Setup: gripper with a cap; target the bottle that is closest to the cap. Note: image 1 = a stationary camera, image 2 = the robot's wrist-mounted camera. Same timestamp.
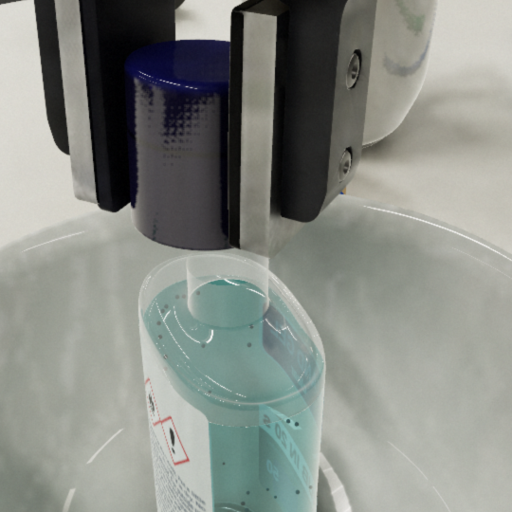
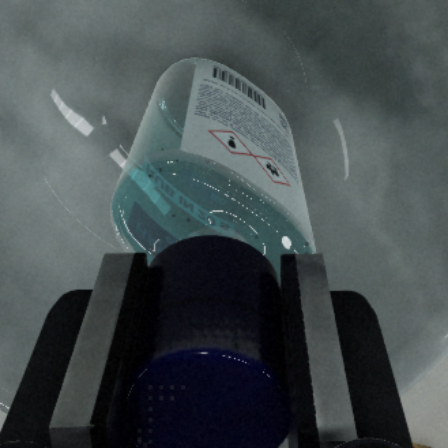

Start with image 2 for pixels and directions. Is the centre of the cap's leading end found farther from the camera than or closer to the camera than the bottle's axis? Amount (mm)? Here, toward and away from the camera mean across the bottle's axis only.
closer, 7.4 mm

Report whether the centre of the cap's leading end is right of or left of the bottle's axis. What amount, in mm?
left, 0.6 mm

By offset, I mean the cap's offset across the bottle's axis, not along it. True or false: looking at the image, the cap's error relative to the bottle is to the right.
False

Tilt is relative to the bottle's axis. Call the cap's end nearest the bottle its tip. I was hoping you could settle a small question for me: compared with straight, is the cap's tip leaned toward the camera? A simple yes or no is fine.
Yes

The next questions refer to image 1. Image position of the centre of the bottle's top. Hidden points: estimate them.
[227, 302]

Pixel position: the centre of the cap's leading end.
[203, 218]

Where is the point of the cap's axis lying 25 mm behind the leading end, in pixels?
[205, 69]

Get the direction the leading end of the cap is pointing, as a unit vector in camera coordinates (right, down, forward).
[-0.04, 0.85, 0.52]

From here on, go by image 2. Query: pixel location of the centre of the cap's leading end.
[211, 291]

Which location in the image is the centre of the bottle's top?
[216, 258]

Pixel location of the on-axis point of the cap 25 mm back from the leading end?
[205, 410]

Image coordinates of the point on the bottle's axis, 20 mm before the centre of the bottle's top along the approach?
[213, 318]

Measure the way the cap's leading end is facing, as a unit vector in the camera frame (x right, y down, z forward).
[-0.01, -0.44, 0.90]

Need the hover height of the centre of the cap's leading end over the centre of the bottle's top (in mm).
22.5 mm

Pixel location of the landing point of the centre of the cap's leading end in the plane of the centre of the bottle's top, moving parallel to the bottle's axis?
[214, 227]

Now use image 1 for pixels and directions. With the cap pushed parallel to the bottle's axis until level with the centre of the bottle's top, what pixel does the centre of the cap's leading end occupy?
[208, 324]

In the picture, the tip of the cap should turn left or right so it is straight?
right

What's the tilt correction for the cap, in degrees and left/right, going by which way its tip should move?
3° right
